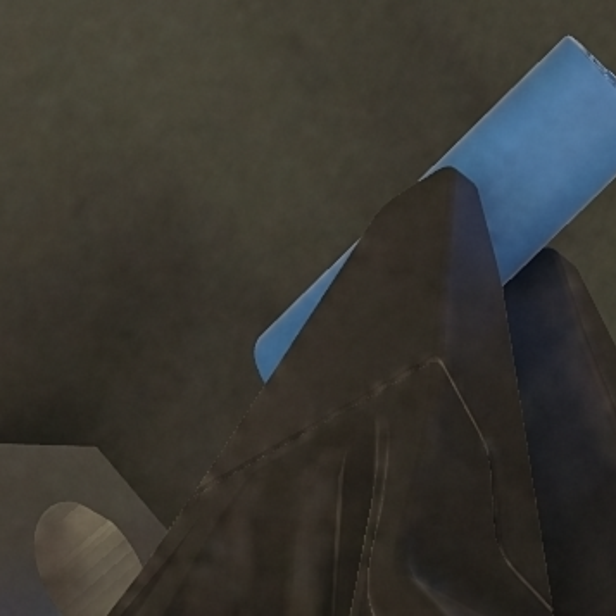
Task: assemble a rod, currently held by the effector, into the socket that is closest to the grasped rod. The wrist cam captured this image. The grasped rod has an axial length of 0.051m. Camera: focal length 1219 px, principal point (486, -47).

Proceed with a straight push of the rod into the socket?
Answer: No. Tilt the rod's back end 4° toward the bottom of the picture, pivoting on its leading end. Move the rod 0.0096 m toward the viewer. Then guide it straight in.
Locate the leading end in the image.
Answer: (295, 394)
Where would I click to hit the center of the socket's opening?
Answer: (95, 572)
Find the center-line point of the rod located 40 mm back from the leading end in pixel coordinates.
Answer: (547, 147)
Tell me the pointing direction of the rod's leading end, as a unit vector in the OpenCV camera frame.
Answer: [-0.71, 0.70, 0.06]
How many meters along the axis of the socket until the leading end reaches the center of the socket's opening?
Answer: 0.0250 m
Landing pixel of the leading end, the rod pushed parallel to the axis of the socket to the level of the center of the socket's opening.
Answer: (132, 534)
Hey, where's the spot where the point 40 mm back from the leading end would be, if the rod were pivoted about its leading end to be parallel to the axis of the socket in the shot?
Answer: (563, 164)
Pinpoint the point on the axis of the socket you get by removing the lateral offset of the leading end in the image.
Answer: (270, 422)
